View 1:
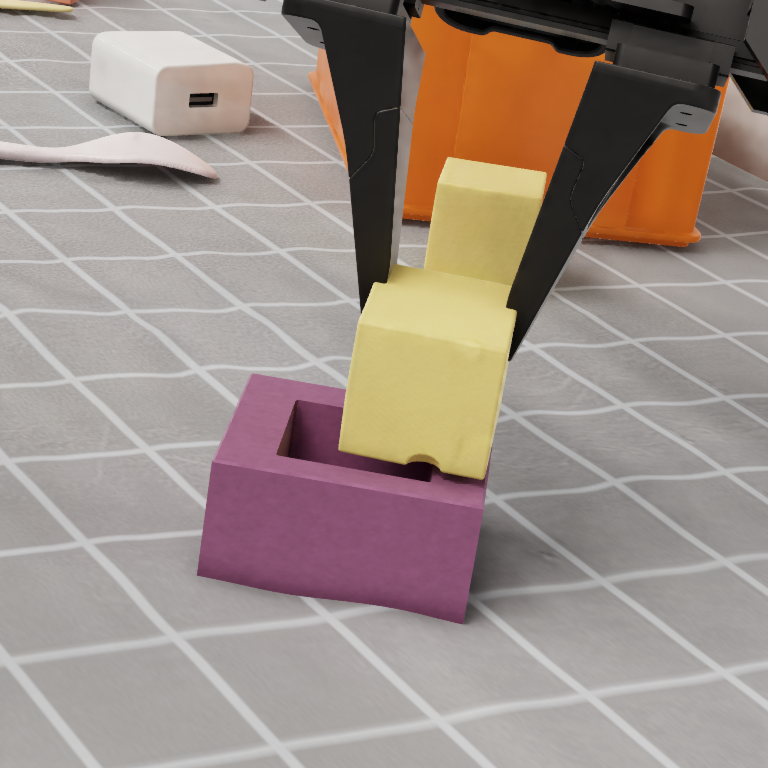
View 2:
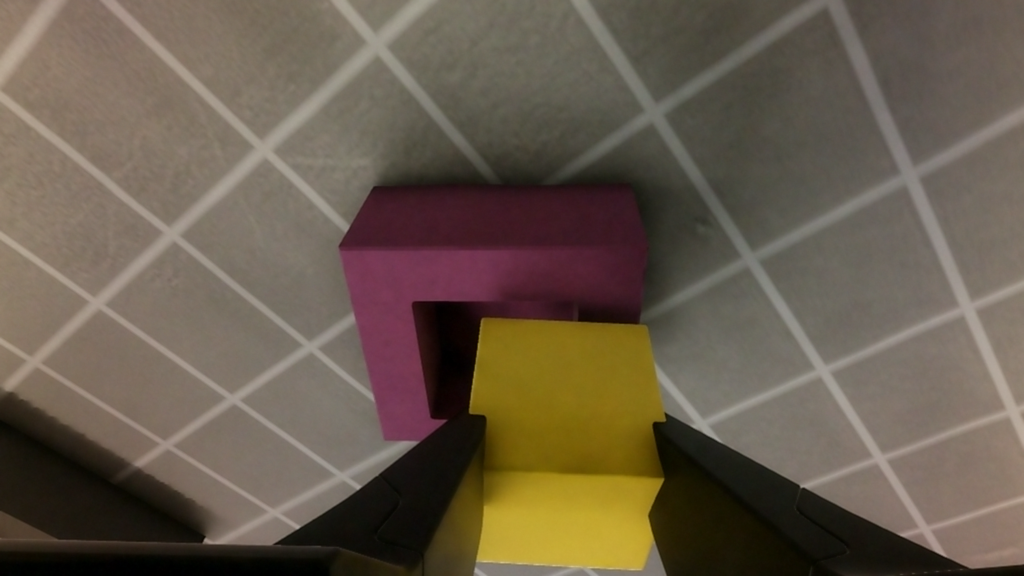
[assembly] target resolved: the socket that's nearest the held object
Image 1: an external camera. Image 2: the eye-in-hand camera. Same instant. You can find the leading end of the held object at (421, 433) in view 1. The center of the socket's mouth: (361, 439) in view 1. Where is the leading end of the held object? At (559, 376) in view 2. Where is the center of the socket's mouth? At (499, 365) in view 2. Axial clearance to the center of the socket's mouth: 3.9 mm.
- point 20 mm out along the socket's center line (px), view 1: (373, 361)
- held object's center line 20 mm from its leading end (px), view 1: (433, 358)
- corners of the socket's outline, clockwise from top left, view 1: (296, 399), (441, 424), (430, 482), (275, 455)
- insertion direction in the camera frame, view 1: [-0.15, 0.92, 0.35]
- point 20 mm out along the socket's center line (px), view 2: (492, 432)
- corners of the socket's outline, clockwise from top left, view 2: (410, 301), (580, 301), (575, 421), (430, 419)
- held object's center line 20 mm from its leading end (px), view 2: (561, 453)
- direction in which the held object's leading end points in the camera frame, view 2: [0.05, -0.65, 0.76]
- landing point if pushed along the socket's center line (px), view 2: (559, 364)
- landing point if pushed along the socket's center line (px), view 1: (418, 448)

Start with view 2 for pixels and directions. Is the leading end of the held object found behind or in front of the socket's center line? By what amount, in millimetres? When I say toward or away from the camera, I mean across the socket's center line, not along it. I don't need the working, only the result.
1.2 mm in front

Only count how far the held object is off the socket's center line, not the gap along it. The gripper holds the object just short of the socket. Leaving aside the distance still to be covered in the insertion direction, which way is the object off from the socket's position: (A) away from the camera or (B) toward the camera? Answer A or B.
B

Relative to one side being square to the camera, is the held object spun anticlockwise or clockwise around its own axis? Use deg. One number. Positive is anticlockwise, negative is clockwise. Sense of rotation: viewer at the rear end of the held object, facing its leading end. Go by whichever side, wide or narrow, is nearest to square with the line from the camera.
-5

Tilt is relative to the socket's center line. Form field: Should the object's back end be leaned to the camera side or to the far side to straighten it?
The back end should be leaned 6° to the camera side.

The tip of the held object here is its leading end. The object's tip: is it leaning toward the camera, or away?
toward

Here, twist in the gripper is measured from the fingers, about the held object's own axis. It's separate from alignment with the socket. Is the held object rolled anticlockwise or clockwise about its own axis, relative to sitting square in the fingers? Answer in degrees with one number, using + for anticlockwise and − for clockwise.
1

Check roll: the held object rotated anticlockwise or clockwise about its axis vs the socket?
clockwise

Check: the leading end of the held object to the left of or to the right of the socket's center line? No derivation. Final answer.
right

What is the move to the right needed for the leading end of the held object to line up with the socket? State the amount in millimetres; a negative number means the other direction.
-13.8

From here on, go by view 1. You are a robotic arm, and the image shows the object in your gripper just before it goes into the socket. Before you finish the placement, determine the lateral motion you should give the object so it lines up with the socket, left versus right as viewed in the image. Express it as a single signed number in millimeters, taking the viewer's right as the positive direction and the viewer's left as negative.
-13.9 mm
